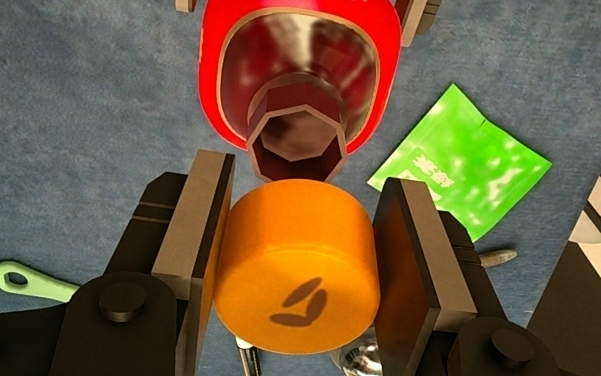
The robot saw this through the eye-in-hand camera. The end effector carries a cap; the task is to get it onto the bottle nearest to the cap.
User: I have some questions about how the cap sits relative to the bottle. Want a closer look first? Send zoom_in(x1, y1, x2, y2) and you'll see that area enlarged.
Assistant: zoom_in(130, 20, 470, 360)
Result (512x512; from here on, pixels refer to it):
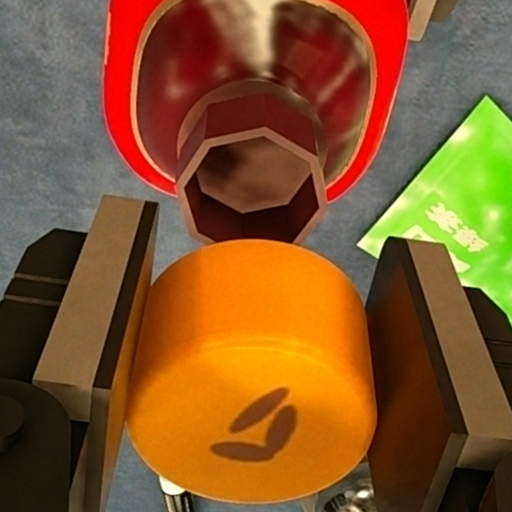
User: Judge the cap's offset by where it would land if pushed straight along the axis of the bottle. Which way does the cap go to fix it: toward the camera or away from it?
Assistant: Toward the camera, 4.0 mm.
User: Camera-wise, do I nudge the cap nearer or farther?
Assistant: nearer
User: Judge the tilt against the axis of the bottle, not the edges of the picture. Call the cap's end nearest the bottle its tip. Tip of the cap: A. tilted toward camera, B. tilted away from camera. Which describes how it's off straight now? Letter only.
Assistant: A
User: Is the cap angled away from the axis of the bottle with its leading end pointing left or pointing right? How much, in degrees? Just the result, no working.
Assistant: 0.8° right
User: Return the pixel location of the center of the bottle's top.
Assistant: [252, 198]
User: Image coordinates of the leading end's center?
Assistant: [253, 328]
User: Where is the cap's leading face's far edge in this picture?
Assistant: [253, 404]
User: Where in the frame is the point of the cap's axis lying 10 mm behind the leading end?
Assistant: [252, 382]
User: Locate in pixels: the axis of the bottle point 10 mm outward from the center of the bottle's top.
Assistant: [252, 230]
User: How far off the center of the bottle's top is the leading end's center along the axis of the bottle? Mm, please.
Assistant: 28.5 mm
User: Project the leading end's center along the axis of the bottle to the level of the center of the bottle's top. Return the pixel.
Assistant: [253, 219]
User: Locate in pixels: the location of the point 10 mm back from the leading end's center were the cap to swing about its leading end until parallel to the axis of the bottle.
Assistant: [253, 377]
